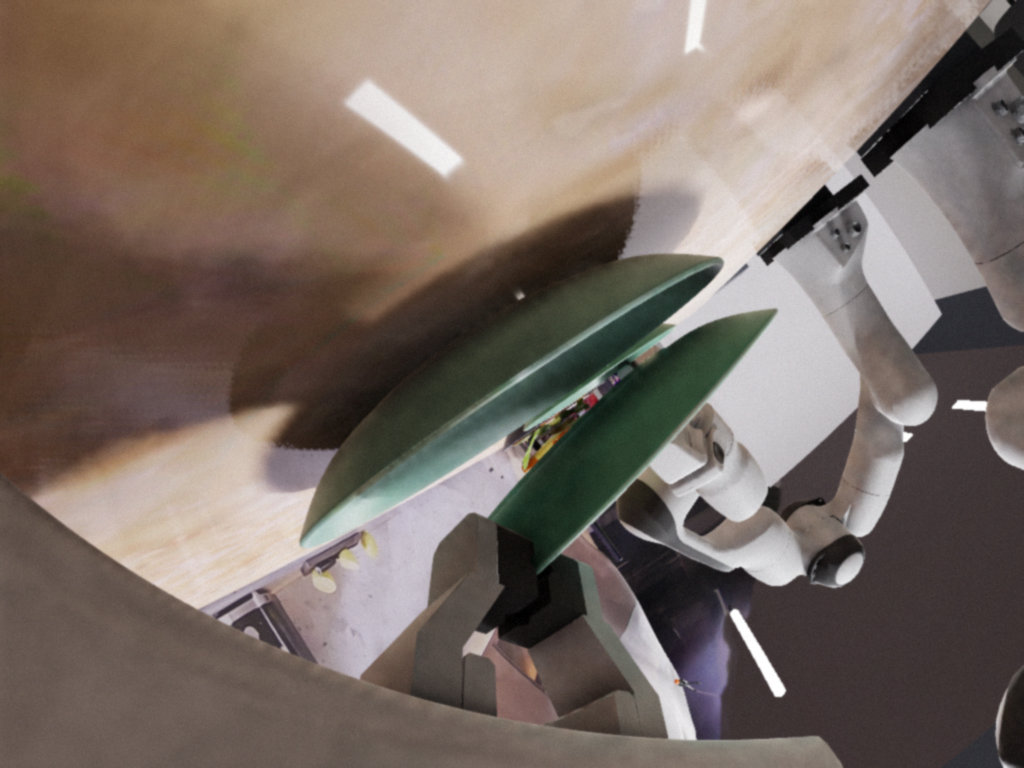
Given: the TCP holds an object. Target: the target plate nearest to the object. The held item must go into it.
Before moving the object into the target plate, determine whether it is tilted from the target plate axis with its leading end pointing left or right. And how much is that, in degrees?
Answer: 11° left

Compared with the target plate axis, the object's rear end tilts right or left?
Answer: right

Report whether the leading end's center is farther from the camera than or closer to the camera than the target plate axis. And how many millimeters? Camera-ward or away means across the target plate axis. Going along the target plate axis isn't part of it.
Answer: Hard to tell from this view: probably between 2.0 mm closer and 21.0 mm farther. A closer look or another angle would help.

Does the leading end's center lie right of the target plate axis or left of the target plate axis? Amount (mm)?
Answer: 9.3 mm right

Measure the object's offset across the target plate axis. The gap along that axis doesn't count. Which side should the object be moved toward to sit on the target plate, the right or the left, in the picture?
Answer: left

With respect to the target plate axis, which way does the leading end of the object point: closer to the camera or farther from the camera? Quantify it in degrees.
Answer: 11° farther

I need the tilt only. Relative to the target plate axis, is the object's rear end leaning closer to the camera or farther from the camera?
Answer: closer
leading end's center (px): (575, 452)
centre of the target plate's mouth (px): (519, 414)
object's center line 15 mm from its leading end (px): (603, 480)
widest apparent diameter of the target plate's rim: 496 px
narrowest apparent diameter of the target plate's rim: 38 px
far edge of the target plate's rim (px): (528, 420)
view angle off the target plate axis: 87°
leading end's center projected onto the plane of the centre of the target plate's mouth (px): (541, 402)
